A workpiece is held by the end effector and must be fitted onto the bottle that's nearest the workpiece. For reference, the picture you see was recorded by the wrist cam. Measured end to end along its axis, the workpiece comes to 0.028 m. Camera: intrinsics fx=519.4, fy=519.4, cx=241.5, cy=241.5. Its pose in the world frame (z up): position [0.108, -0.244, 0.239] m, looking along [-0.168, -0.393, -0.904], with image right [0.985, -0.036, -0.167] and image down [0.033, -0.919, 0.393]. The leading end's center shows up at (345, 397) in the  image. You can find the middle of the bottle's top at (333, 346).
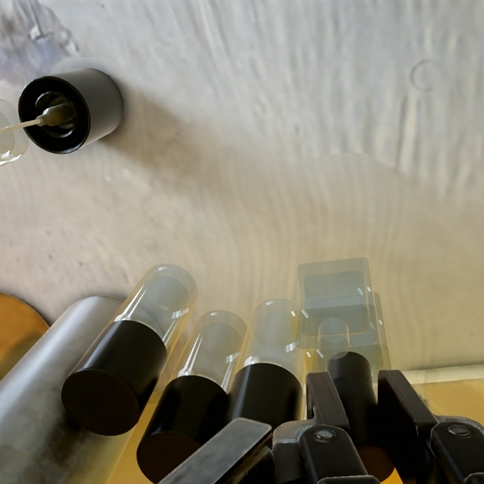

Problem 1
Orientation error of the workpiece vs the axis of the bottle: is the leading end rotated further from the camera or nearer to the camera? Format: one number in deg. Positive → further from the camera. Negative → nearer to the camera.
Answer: -7

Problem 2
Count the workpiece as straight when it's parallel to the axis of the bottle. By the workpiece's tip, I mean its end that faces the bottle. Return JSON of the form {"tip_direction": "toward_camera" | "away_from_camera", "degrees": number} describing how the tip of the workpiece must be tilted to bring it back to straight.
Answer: {"tip_direction": "away_from_camera", "degrees": 7}

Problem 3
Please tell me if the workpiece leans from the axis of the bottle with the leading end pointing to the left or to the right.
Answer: Left

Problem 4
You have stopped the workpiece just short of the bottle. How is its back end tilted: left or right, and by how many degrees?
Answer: Right, 10°

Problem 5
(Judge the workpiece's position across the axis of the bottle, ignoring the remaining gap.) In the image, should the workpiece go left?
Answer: Yes

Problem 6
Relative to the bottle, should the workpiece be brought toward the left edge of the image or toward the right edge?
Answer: It should be brought toward the left edge.

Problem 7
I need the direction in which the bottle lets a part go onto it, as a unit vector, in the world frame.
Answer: [0.00, 0.00, -1.00]

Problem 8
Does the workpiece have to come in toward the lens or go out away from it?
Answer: out

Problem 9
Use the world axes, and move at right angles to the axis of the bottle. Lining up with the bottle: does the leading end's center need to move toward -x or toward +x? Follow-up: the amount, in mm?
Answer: -x, 4.2 mm

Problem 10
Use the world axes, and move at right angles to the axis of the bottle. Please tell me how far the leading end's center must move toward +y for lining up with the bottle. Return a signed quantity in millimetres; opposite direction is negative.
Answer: -2.7

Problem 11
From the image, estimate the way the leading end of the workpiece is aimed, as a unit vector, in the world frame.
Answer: [-0.17, 0.11, -0.98]
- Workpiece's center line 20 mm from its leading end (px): (358, 446)
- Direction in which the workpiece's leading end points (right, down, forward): [-0.01, -0.49, 0.87]
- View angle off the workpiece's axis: 47 degrees
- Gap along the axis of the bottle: 33.4 mm
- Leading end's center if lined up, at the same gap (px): (332, 402)
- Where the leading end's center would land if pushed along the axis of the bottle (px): (344, 341)
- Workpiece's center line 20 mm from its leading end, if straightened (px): (346, 441)
